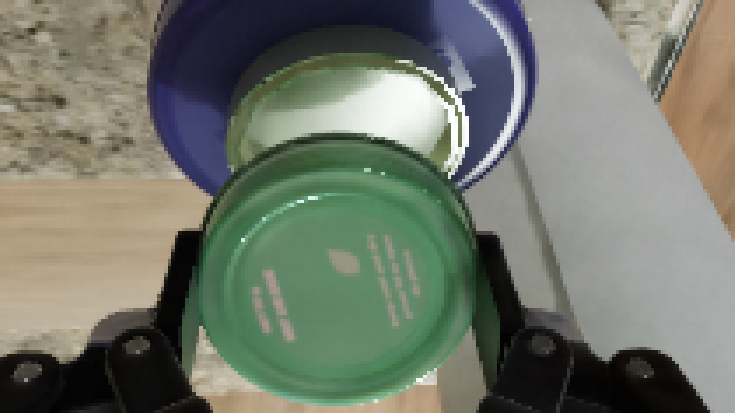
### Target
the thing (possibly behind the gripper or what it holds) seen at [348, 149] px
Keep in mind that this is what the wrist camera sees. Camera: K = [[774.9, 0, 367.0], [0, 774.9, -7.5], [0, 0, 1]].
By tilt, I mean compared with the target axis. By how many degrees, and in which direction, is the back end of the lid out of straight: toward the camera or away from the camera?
19°, toward the camera

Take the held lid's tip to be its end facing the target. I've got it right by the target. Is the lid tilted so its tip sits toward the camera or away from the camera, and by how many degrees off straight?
Tip away from the camera, 19°

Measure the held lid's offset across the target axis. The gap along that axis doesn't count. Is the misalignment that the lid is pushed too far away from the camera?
Yes

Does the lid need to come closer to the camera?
Yes.

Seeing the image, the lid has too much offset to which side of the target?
The left

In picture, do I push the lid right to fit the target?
Yes

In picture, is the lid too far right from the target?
No
